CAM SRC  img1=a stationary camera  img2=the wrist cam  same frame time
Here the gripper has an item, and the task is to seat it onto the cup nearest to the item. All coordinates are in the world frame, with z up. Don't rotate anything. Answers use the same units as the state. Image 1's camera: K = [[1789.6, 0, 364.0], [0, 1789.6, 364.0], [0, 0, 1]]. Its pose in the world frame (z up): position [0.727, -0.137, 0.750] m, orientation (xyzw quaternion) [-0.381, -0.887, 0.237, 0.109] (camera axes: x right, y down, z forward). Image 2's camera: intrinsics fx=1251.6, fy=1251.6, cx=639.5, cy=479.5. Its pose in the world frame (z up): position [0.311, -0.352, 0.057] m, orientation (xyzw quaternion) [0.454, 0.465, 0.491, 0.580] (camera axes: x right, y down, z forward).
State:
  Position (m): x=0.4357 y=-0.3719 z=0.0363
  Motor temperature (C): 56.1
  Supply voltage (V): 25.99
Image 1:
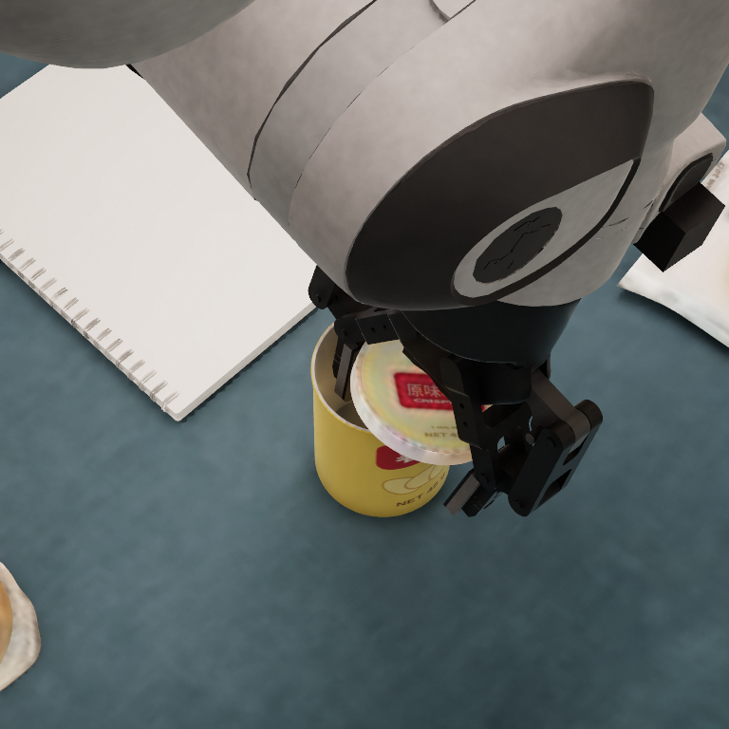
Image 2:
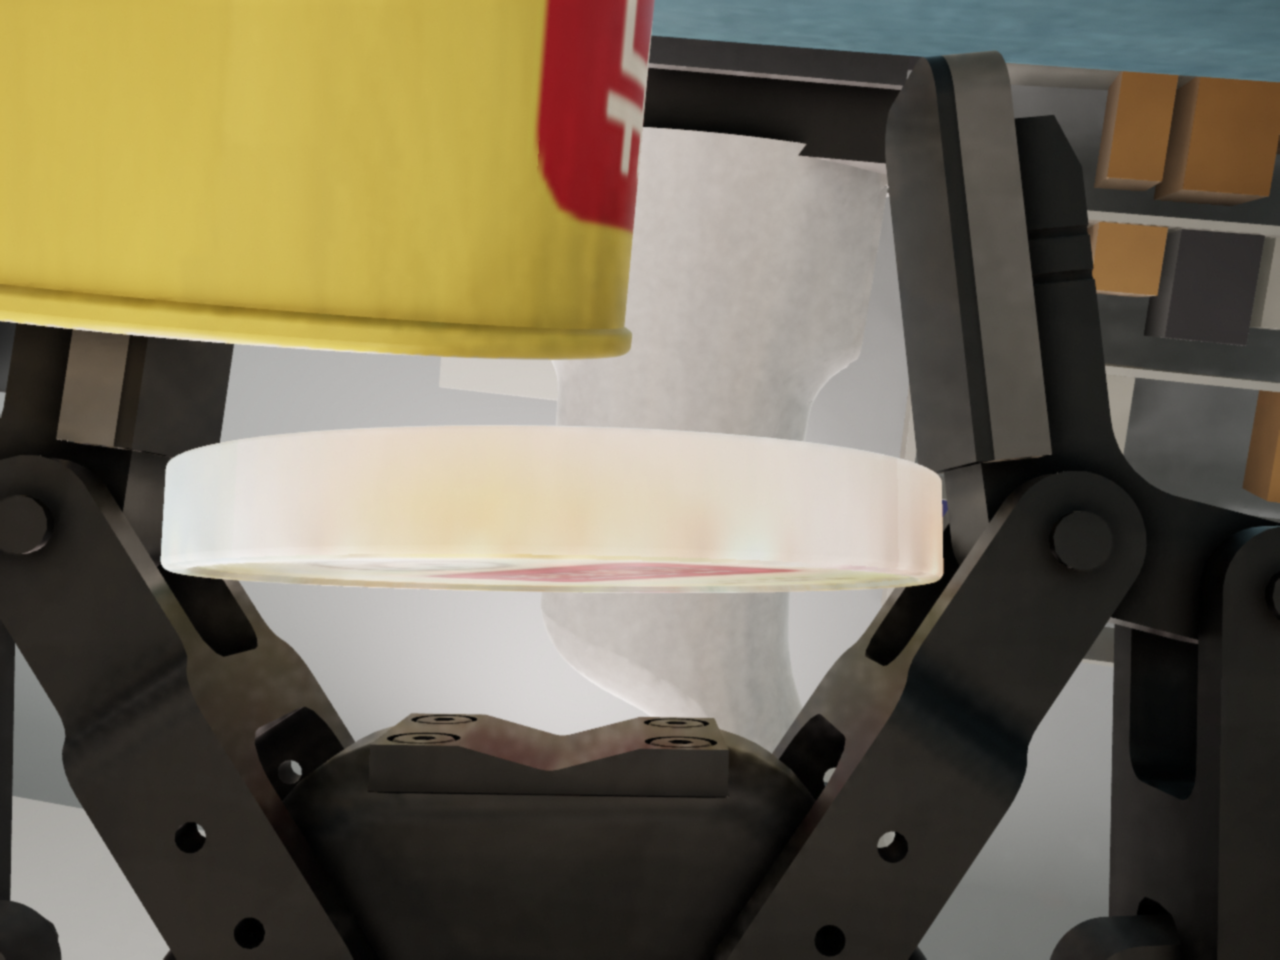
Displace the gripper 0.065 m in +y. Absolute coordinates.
x=0.4357 y=-0.3069 z=0.0363
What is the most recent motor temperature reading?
56.1 C
